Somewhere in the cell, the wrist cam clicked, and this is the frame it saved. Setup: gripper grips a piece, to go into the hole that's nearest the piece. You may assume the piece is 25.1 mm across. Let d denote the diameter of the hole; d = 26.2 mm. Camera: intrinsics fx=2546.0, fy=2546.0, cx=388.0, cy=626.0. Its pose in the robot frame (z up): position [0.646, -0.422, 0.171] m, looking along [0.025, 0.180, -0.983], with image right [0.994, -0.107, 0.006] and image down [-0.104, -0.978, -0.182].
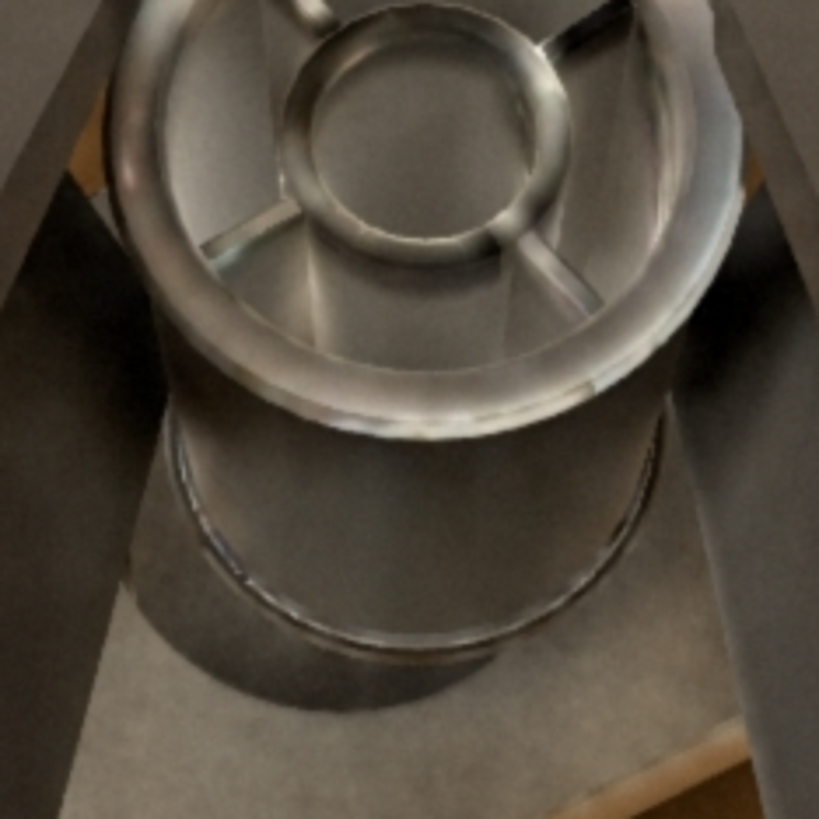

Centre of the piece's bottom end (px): [415, 422]
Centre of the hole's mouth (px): [340, 470]
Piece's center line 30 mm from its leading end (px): [424, 163]
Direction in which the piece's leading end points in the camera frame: [0.00, 0.26, 0.97]
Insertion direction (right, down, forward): [-0.01, 0.18, 0.98]
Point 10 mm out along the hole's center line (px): [337, 422]
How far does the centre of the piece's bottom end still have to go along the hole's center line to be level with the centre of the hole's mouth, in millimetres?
Can't tell exactly from nearly end-on: about 5 to 19 mm. A look from the side would settle it.
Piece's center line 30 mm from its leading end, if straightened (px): [428, 220]
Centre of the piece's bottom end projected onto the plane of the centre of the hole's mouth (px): [412, 467]
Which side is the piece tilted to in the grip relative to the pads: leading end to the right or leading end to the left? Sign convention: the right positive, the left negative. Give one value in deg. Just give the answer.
-1
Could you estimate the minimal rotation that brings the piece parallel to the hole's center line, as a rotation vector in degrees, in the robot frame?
[4, 0, 0]
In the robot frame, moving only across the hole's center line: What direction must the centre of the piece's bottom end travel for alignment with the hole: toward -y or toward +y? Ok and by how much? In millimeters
+y, 0.2 mm
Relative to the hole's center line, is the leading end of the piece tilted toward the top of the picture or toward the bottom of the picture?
Down
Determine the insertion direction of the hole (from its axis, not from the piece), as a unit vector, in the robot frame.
[0.00, 0.00, -1.00]
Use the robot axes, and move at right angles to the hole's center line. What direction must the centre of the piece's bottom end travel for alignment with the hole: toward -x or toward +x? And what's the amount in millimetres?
-x, 3.9 mm
